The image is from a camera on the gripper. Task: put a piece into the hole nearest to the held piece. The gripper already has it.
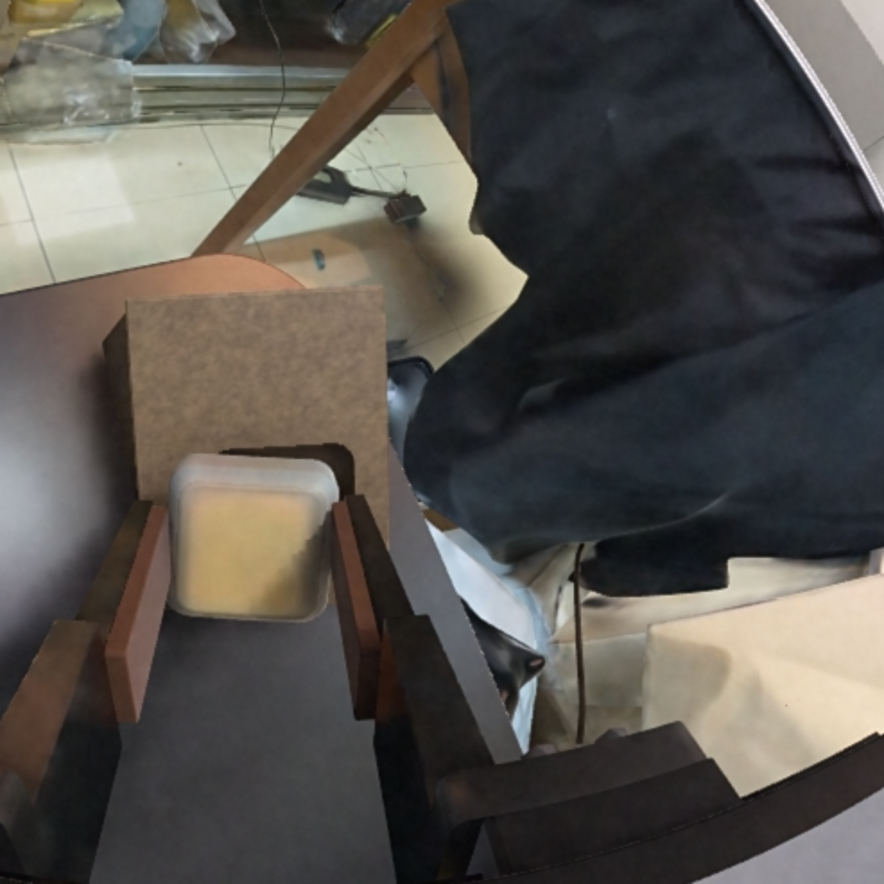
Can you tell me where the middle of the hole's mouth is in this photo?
x=284, y=514
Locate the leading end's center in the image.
x=250, y=530
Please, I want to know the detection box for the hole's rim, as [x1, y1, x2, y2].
[209, 441, 355, 581]
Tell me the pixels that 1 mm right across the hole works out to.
4.1
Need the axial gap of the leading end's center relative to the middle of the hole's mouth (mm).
22.5
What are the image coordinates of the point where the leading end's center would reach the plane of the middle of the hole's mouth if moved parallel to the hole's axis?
x=252, y=499
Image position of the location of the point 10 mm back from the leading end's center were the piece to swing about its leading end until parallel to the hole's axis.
x=249, y=548
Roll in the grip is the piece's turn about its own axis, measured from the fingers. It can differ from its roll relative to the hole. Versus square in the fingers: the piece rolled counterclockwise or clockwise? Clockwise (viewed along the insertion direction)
Clockwise
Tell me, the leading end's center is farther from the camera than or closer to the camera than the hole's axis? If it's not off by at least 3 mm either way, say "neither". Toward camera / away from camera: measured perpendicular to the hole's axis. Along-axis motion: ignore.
Closer
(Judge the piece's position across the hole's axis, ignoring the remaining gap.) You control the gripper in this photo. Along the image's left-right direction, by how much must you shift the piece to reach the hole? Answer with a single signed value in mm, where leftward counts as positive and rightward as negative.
-7.8 mm
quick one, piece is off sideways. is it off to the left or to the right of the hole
to the left
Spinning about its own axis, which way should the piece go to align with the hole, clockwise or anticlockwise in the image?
It should go anticlockwise.
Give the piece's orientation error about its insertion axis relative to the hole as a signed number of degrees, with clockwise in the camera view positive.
6°
